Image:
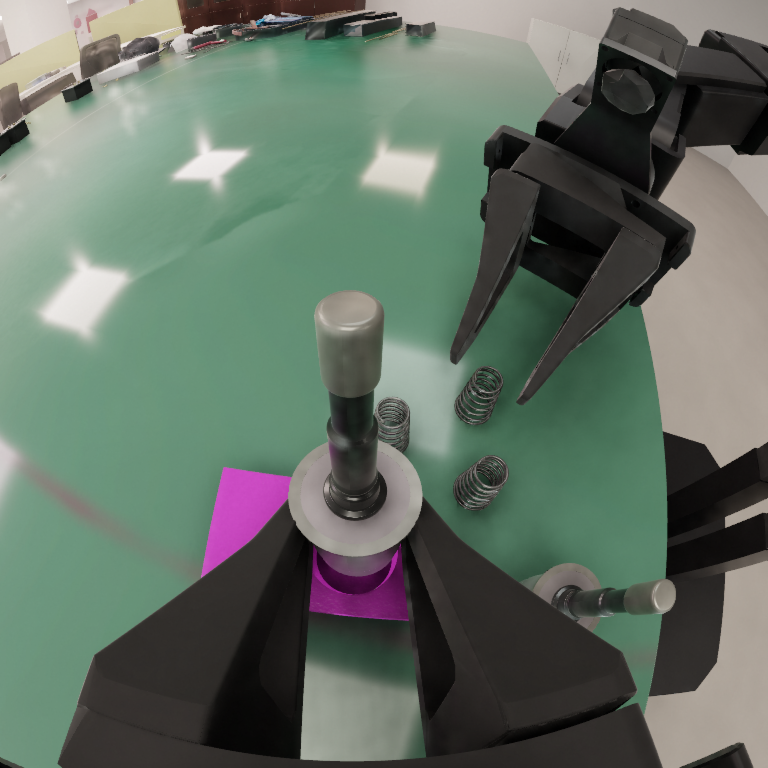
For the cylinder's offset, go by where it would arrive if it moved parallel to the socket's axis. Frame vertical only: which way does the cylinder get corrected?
Toward the bottom
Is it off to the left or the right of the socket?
right
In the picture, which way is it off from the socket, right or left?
right
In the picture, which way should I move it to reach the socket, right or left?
left
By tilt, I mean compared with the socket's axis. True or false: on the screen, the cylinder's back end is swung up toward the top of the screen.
True
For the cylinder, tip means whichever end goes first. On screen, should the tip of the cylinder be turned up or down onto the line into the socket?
up
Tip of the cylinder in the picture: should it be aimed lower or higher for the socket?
higher
